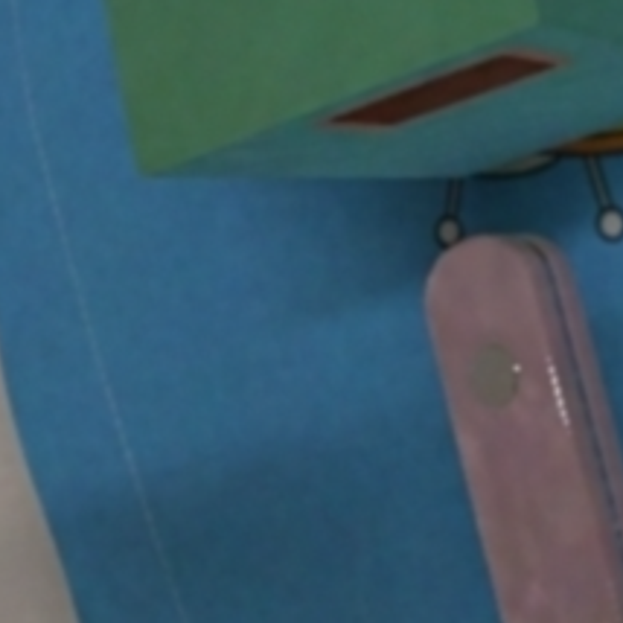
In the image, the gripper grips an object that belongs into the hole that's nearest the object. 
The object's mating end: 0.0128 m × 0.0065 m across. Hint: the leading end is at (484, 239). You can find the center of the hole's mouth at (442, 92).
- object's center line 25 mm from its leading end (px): (557, 521)
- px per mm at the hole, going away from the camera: 2.4
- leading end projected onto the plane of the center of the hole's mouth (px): (450, 103)
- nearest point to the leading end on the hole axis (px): (478, 235)
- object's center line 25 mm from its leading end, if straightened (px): (556, 518)
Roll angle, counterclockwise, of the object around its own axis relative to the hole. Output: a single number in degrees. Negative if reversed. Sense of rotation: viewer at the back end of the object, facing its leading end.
13
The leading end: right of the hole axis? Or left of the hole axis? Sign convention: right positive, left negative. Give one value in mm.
0.4
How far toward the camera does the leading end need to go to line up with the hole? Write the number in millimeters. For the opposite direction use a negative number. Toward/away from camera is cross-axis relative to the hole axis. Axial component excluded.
5.5
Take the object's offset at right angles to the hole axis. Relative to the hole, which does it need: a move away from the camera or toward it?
toward
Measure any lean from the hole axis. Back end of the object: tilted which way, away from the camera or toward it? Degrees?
Toward the camera, 7°
